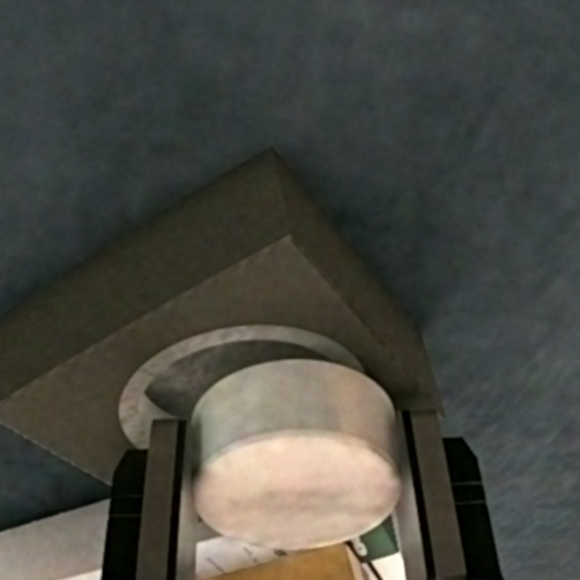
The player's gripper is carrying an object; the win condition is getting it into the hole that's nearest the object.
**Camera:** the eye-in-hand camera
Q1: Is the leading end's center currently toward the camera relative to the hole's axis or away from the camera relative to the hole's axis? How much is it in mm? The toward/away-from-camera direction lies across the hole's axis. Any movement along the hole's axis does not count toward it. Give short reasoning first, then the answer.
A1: Leading end at [293, 427], hole at [244, 408]
Gap along the axis ≈ 2.8 mm
Pushed straight in, it lands at [291, 416]
Its miss has a component of 14.1 px away from the camera
Scale that way ≈ 2.88 px/mm
Offset = 14.1 / 2.88 = 4.9 mm
=> Away, 4.9 mm
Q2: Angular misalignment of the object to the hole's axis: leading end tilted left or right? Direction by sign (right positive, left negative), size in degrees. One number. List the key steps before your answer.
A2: Leading end at [293, 427]
10 mm back along its center line: [295, 468]
If it were straight, that would be at [300, 470]
The difference has a component of 5.1 px left
At about 5.21 px/mm, that's 5.1 / 5.21 = 1.0 mm
Its tail end leans asin(1.0 / 10) = 6° that way, so its leading end points right
=> +6
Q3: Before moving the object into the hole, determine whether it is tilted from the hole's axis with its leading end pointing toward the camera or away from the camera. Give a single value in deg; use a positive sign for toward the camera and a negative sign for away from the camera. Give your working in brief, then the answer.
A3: If it were straight, the object would be seen about 57° from end-on
It's seen about 52° from end-on
Its tail end leans 57 - 52 = 5° toward the camera, so its leading end points away from the camera
=> -5
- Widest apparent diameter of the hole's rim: 212 px
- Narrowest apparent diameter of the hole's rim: 123 px
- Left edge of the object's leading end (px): [192, 435]
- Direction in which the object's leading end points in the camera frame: [-0.04, -0.79, 0.61]
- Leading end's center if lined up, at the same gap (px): [246, 420]
